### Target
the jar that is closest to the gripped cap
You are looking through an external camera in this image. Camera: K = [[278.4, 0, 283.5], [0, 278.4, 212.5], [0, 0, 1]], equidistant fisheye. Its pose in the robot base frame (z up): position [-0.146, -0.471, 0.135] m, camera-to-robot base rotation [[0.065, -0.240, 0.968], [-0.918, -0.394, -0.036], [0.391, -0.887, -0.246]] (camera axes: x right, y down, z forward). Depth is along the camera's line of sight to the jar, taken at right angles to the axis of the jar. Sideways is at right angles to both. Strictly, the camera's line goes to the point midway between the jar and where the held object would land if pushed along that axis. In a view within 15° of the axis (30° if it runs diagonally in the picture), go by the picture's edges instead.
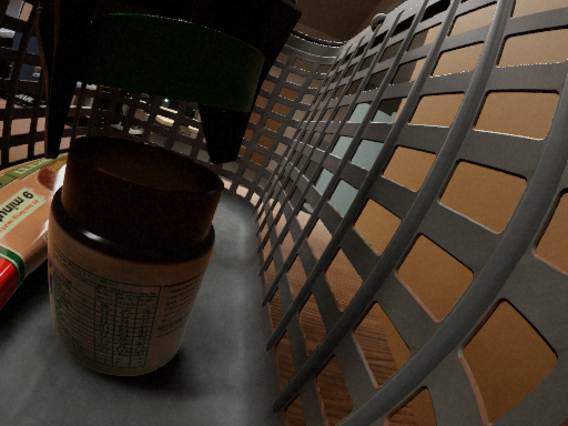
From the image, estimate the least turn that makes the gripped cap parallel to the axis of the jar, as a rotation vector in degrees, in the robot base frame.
[5, 6, 0]
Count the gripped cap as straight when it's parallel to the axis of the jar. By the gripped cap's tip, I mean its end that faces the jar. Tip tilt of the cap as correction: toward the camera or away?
As correction, the tip should be tilted 3° toward the camera.
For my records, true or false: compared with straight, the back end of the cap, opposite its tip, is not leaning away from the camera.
True
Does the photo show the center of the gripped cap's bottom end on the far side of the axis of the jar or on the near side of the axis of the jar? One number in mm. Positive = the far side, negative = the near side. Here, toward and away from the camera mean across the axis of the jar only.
5.9
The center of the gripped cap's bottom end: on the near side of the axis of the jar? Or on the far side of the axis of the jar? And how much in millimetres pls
far side, 5.9 mm
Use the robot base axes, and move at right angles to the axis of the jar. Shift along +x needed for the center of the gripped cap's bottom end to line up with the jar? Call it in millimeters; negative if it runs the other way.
-3.7
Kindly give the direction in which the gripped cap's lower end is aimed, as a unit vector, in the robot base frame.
[0.10, -0.09, -0.99]
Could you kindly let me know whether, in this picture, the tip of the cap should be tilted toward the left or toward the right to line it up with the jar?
The tip should be tilted toward the left.
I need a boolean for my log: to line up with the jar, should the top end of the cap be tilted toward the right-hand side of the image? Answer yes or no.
yes
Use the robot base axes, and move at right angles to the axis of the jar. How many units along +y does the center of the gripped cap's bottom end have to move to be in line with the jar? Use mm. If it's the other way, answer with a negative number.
-5.4
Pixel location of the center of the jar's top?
[148, 159]
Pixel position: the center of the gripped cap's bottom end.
[163, 92]
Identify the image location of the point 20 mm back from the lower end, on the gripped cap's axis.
[178, 39]
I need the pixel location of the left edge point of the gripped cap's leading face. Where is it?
[80, 79]
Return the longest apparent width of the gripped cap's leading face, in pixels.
177 px
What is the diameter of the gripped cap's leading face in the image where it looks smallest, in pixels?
10 px
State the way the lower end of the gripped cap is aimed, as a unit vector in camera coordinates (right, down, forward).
[-0.30, 0.89, 0.35]
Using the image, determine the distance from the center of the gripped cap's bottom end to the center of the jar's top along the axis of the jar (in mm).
24.3 mm
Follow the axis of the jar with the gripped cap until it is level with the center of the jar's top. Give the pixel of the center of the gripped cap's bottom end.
[142, 154]
